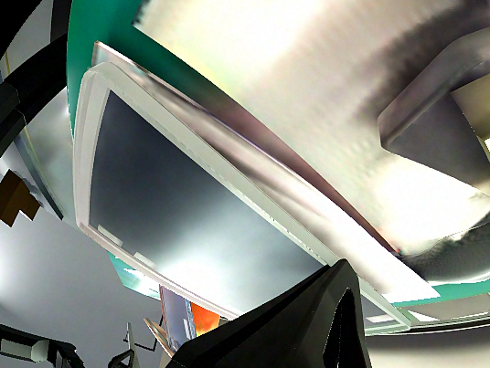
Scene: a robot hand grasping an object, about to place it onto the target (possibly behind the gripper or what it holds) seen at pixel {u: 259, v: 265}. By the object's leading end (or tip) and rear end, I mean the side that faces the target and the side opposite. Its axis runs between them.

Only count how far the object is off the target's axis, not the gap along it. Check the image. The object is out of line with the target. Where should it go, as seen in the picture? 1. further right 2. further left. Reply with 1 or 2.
1
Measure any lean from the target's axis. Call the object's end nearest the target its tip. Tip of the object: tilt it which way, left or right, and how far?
1.8° to the left
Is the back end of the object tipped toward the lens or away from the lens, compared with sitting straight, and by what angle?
Toward the lens, 8.9°
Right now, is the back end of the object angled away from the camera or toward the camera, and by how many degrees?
Toward the camera, 8.9 degrees
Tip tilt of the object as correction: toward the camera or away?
As correction, the tip should be tilted 8.9° toward the camera.
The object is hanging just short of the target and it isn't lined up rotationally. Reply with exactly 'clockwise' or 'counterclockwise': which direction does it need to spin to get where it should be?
counterclockwise
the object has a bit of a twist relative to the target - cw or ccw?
cw
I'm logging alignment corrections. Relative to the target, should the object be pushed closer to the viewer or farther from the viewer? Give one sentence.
It should be pushed farther from the viewer.
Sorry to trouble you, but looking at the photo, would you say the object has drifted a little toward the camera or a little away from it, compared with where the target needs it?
toward
